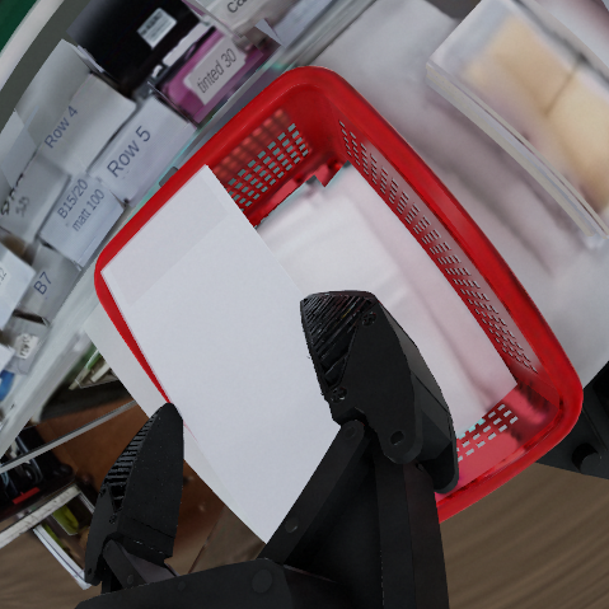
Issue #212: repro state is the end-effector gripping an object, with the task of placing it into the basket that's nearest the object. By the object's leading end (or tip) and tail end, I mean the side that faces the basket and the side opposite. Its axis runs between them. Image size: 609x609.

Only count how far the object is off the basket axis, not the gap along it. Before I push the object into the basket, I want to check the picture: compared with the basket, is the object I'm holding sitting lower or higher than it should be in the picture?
lower
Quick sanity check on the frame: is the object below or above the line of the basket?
Below
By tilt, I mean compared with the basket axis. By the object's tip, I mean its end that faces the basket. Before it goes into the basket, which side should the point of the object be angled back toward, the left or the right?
It should be angled back toward the left.
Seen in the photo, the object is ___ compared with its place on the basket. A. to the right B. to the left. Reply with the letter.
B
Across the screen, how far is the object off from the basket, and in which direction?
39.1 mm to the left
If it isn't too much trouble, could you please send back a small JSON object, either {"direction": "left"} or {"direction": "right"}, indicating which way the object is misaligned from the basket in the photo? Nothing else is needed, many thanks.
{"direction": "left"}
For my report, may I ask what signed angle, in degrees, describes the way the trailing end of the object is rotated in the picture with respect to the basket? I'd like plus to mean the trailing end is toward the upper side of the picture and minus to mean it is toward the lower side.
+6.8°
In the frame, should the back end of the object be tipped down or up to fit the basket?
down
